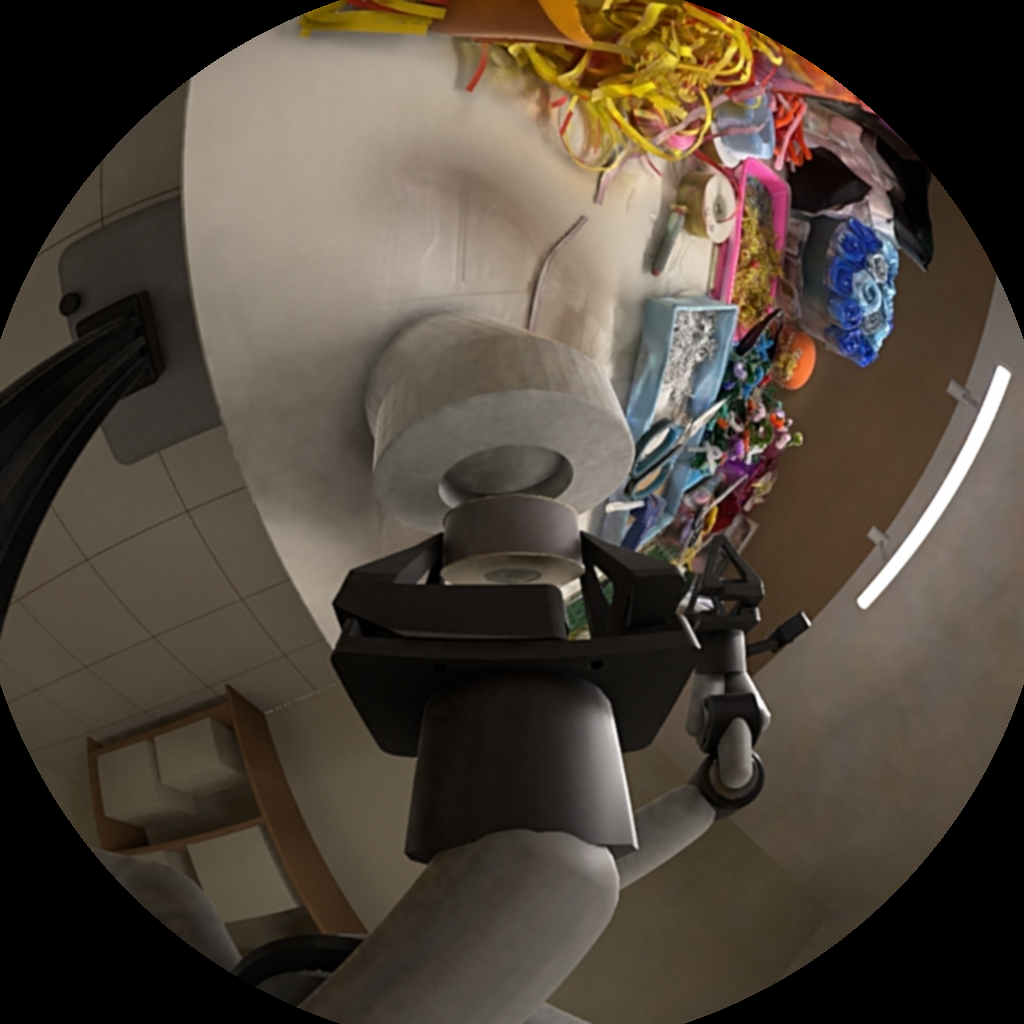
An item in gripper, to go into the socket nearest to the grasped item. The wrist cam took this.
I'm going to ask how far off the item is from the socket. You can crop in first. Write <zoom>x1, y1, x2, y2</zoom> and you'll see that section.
<zoom>410, 410, 630, 630</zoom>
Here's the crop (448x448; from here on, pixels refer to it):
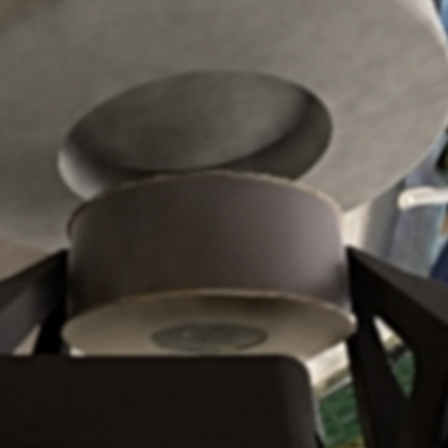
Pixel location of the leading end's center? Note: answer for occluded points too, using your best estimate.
(206, 234)
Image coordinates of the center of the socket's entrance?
(197, 154)
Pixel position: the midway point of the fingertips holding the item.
(207, 269)
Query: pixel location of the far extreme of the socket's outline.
(206, 213)
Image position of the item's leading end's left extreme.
(70, 240)
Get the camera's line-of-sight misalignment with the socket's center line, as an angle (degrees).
59.8
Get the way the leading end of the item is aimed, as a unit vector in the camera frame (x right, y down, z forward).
[-0.02, -0.91, 0.41]
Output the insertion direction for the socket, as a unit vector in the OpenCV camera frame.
[-0.14, -0.89, 0.44]
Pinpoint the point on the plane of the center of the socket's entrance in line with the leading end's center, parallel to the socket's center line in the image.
(195, 162)
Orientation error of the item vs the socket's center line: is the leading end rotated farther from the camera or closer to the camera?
Closer
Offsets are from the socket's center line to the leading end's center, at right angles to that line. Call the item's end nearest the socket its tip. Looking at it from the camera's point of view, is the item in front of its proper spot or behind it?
behind
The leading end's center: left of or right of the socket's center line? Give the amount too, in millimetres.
1 mm left
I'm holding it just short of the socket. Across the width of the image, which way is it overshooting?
To the left.
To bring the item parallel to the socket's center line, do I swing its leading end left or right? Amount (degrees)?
6.9° left
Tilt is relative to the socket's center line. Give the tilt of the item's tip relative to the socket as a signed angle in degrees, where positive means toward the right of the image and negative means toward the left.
+6.9°
